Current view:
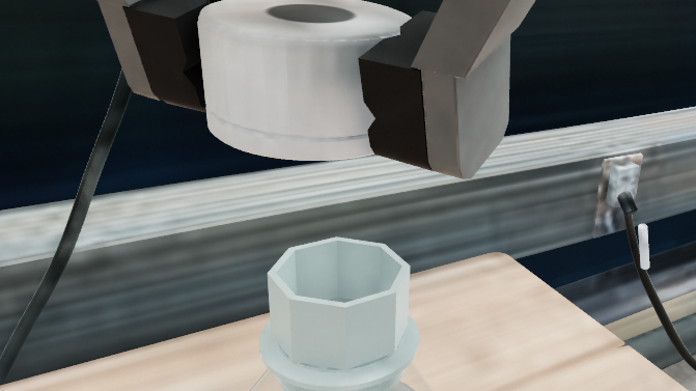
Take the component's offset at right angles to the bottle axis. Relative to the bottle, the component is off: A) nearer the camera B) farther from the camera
A
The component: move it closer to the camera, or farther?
Farther
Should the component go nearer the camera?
No
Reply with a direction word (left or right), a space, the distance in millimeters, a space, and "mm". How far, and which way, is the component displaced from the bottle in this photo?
left 3.9 mm
